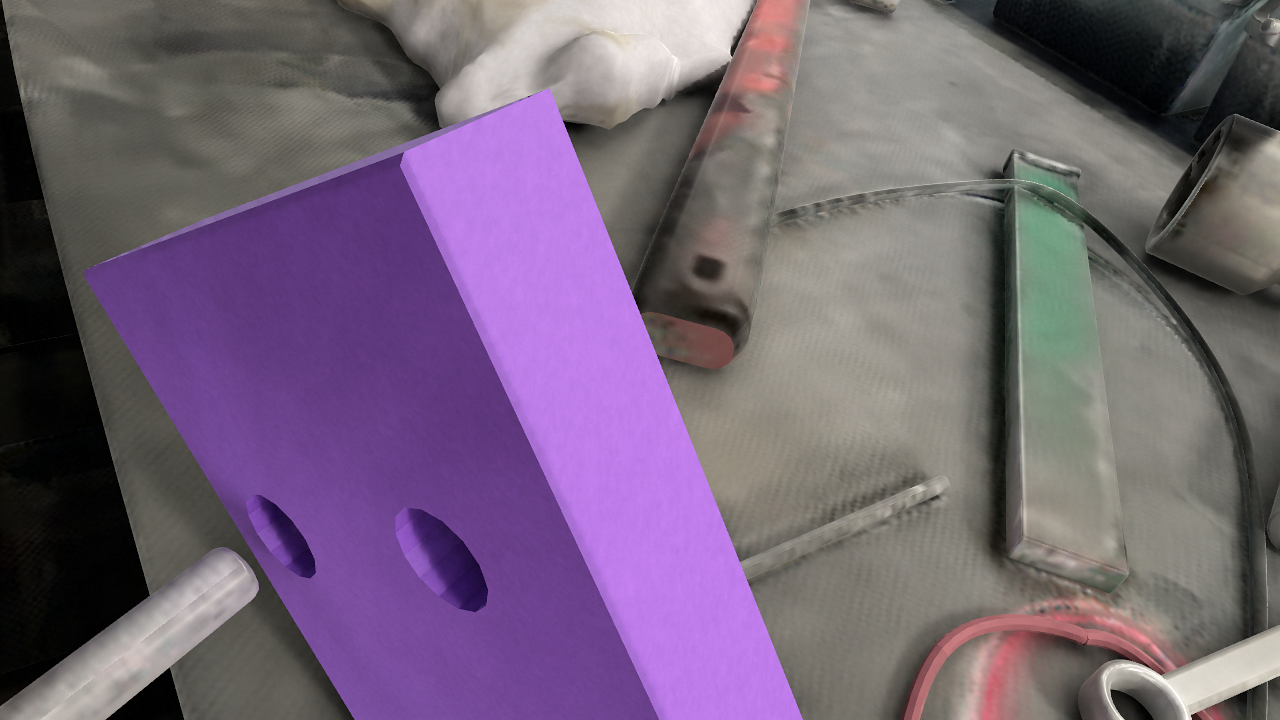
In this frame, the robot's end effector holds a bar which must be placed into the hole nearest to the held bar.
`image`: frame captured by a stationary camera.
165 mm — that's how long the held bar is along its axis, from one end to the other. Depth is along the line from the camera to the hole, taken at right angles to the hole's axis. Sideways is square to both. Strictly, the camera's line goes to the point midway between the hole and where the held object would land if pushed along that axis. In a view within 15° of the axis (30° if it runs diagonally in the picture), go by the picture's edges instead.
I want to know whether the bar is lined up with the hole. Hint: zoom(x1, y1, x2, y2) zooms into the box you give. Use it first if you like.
zoom(0, 330, 390, 720)
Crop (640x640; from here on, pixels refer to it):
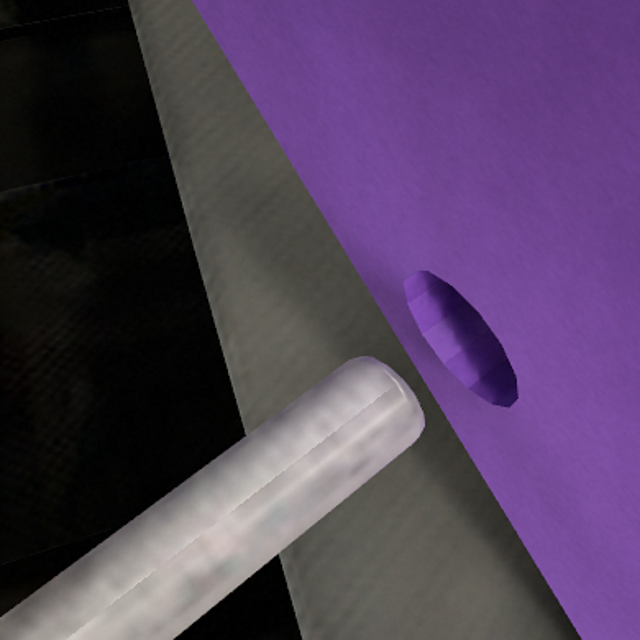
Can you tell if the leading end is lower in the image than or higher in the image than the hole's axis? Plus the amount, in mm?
Lower, 0.3 mm
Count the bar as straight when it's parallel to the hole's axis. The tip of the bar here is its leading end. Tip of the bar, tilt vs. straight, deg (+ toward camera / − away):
-5°
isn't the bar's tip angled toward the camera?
no
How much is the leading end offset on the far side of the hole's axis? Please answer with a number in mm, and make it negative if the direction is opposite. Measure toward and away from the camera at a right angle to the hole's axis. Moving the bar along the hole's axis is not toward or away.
3.2
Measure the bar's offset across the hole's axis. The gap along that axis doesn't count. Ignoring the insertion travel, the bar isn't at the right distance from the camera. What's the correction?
Bring it closer to the camera.
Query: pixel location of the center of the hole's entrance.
(460, 339)
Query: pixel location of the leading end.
(395, 391)
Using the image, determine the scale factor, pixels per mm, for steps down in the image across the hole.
11.3
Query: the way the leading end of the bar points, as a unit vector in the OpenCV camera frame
[0.51, -0.46, 0.73]
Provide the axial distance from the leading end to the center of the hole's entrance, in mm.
6.0 mm
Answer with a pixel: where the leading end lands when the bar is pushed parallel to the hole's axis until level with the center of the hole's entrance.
(452, 349)
